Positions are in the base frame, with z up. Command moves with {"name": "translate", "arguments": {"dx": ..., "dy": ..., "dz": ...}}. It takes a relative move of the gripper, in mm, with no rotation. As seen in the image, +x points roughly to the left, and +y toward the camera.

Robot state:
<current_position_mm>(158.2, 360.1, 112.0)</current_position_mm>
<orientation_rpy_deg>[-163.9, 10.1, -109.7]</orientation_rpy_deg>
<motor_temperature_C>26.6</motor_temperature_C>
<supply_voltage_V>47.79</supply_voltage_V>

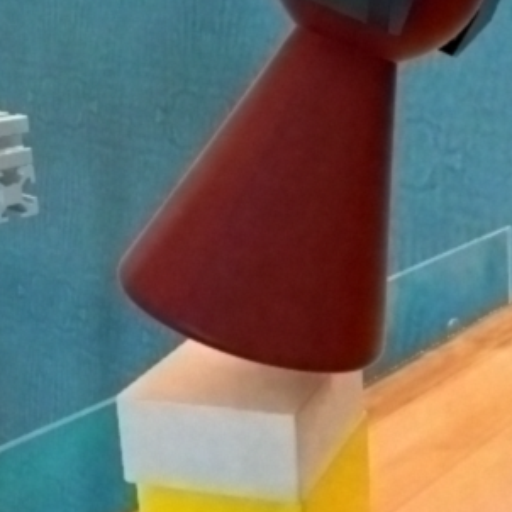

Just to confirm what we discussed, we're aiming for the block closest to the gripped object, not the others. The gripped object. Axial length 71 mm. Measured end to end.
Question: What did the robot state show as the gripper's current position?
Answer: (158.2, 360.1, 112.0)
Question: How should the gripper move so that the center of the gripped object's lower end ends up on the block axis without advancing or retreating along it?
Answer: {"name": "translate", "arguments": {"dx": 2.5, "dy": -8.5, "dz": 0.0}}
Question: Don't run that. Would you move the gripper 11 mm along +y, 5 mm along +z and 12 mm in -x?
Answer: {"name": "translate", "arguments": {"dx": -12.0, "dy": 11.0, "dz": 5.0}}
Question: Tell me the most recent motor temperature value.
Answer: 26.6 C
